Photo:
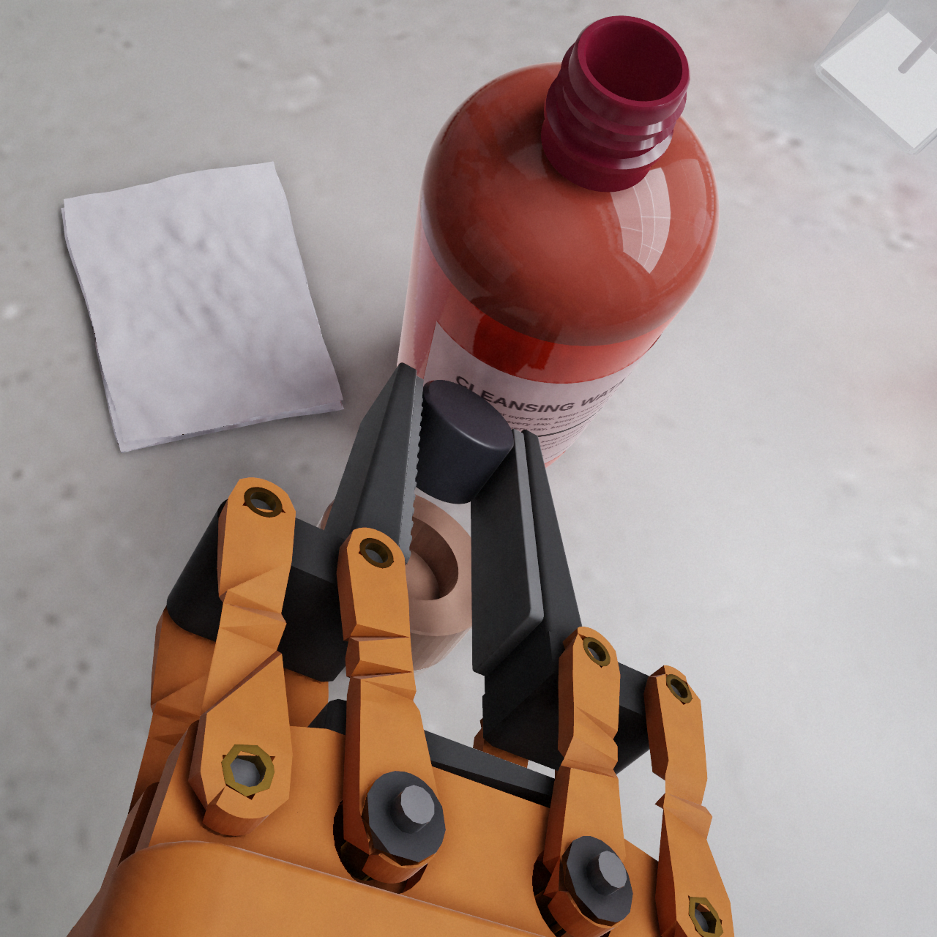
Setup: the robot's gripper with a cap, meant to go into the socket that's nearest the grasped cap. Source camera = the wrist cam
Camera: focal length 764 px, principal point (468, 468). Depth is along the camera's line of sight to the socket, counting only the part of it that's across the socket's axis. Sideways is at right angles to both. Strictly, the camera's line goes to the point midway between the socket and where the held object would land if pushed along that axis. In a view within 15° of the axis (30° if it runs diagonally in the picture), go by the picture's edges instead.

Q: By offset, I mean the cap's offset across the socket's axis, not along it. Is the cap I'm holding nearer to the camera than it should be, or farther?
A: It's farther than it should be.
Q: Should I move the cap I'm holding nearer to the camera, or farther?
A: I should move it nearer.
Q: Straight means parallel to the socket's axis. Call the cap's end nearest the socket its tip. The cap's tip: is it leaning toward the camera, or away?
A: toward
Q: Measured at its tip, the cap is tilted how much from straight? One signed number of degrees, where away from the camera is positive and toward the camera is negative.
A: -7.8°
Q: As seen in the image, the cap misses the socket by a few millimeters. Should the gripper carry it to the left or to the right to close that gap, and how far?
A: To the right, 7.9 mm
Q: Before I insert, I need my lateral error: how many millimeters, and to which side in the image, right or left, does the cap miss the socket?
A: 7.9 mm, left
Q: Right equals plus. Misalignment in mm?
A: -7.9 mm
